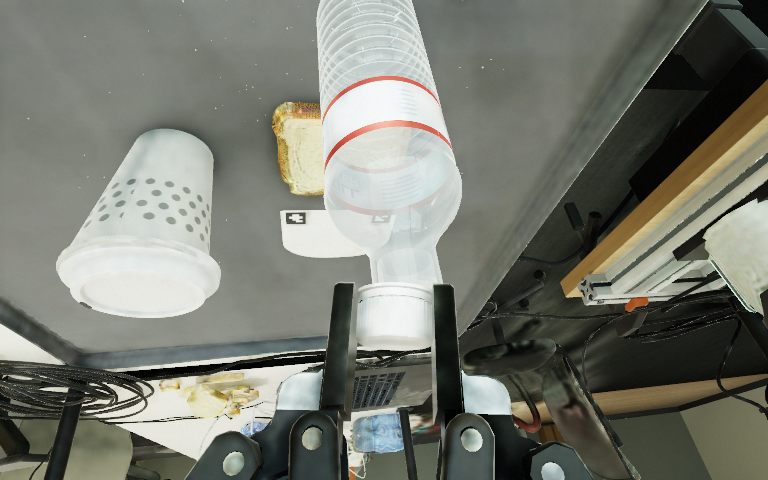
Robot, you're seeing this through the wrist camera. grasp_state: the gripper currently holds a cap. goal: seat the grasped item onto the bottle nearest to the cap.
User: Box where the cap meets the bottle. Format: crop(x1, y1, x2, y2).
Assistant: crop(320, 190, 500, 370)
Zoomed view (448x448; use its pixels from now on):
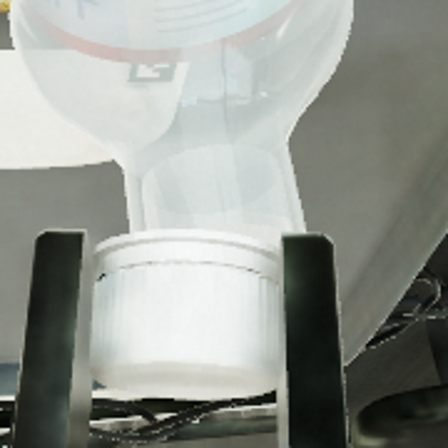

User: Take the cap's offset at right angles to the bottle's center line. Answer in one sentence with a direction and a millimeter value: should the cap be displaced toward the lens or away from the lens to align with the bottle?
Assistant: It should be displaced 16.2 mm away from the lens.

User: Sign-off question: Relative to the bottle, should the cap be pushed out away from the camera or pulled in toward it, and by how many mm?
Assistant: Out away from the camera, 16.2 mm

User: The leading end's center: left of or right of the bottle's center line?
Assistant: Left

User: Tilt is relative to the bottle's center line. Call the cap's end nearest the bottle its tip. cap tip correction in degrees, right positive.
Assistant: -10

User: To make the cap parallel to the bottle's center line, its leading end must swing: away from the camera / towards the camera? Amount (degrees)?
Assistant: 6° away

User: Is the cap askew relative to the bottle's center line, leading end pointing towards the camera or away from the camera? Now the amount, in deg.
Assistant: 6° towards

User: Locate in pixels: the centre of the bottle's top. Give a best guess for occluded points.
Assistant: (224, 258)

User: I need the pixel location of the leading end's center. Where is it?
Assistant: (190, 259)

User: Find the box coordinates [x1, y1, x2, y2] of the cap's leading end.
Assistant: [89, 225, 292, 288]

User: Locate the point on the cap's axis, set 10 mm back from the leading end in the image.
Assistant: (187, 332)

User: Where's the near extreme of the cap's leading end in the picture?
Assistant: (180, 224)

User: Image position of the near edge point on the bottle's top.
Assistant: (220, 226)

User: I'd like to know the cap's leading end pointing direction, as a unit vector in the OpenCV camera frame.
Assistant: [0.05, -0.90, 0.43]

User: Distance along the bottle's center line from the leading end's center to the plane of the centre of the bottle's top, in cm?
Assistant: 0.67 cm

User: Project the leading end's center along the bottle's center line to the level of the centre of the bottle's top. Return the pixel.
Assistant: (183, 215)

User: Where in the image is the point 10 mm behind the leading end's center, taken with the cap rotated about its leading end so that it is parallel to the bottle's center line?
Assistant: (201, 329)

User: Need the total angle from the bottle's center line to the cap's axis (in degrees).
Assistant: 12
